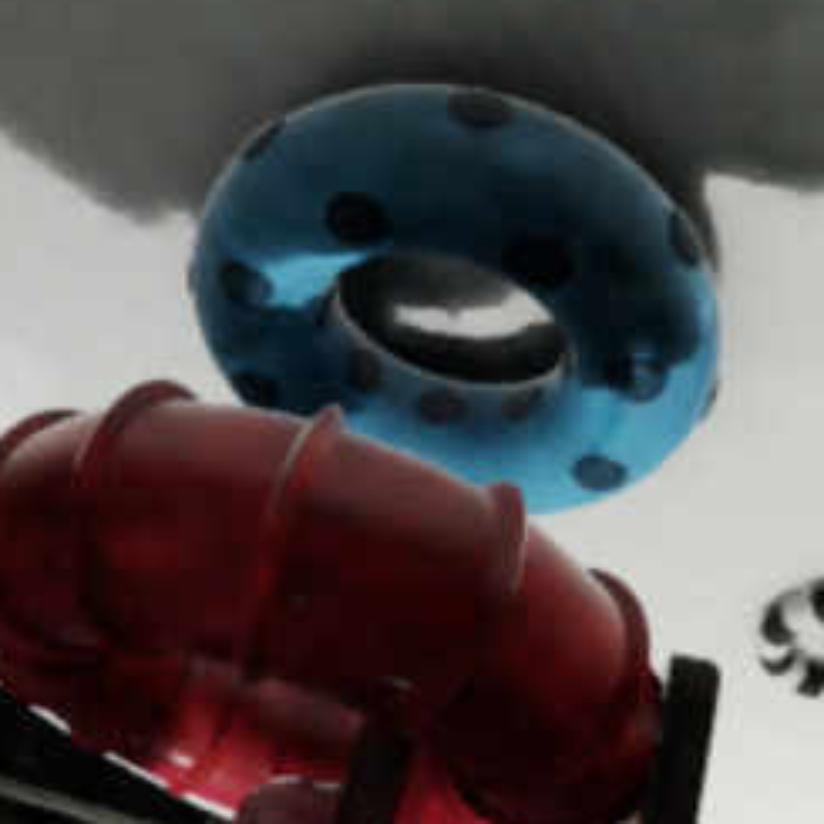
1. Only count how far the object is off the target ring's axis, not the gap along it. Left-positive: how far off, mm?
4.9 mm

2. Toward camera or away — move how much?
9.2 mm away from the camera.
